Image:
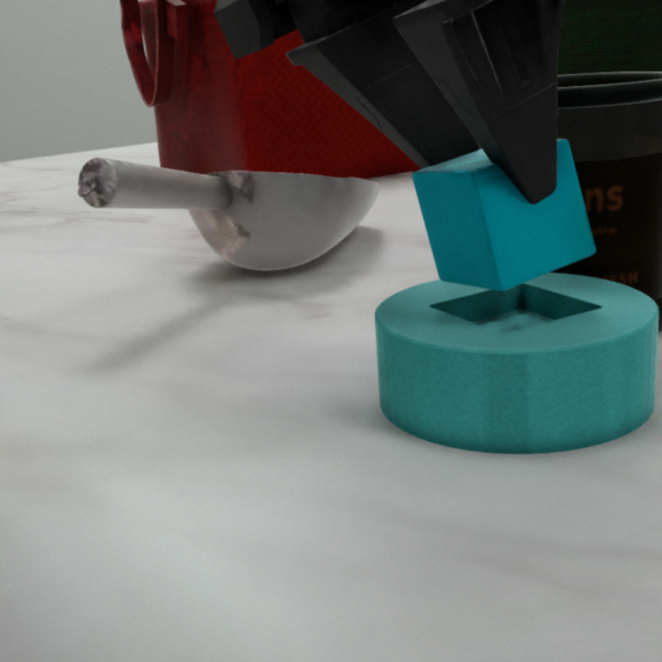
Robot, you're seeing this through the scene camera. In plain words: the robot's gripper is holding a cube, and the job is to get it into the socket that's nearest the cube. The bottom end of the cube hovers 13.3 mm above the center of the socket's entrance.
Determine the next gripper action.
Tilt the cube's top 11.0 deg to the right, pivoting on its bottom. Twist it 2.5 deg anticlockwise, as seen from its top. Then guide it straight in.

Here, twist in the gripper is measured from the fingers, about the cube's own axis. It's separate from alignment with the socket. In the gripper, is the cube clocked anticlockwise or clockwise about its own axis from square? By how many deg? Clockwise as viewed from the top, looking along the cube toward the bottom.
clockwise, 1.9 deg

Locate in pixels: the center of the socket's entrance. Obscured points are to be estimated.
(512, 305)

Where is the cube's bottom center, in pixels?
(514, 268)

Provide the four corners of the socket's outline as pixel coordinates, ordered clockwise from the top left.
(425, 304), (521, 282), (605, 307), (501, 333)

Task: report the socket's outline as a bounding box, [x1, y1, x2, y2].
[425, 282, 605, 333]

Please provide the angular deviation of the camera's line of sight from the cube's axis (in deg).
75.3 deg

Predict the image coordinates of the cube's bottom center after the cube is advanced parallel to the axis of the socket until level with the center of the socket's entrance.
(515, 305)
